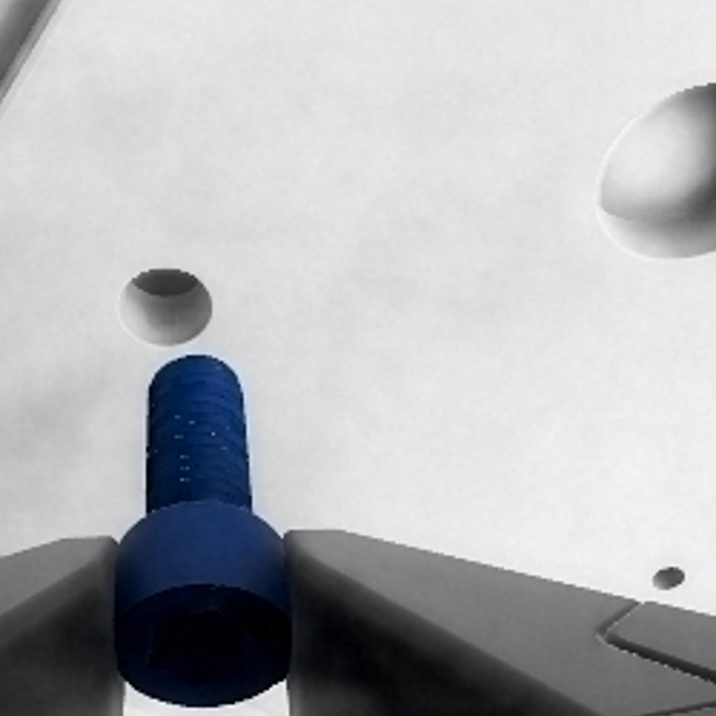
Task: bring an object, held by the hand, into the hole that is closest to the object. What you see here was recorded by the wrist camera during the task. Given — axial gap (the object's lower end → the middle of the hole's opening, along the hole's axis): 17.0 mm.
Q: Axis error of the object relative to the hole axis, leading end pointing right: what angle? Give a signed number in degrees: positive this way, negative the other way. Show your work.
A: Leading end at [195, 393]
20 mm back along its center line: [200, 563]
If it were straight, that would be at [198, 564]
The difference has a component of 1.8 px right
At about 14.04 px/mm, that's 1.8 / 14.04 = 0.1 mm
Its rear end leans asin(0.1 / 20) = 0° that way
Final answer: 0

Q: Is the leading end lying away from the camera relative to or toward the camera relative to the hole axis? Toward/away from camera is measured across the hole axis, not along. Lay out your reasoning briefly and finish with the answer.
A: Leading end at [195, 393], hole at [164, 308]
Gap along the axis ≈ 17.0 mm
Pushed straight in, it lands at [193, 285]
Its miss has a component of 23.5 px toward the camera
Scale that way ≈ 8.74 px/mm
Offset = 23.5 / 8.74 = 2.7 mm
Final answer: Toward

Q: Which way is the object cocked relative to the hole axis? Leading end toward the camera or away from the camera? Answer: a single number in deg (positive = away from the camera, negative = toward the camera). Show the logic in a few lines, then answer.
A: If it were straight, the object would be seen about 38° from end-on
It's seen about 37° from end-on
Its rear end leans 38 - 37 = 1° toward the camera, so its leading end points away from the camera
Final answer: 1
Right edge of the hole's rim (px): [211, 308]
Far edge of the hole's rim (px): [165, 346]
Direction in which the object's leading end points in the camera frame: [0.00, -0.62, 0.79]
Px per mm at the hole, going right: 10.3
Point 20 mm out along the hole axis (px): [162, 440]
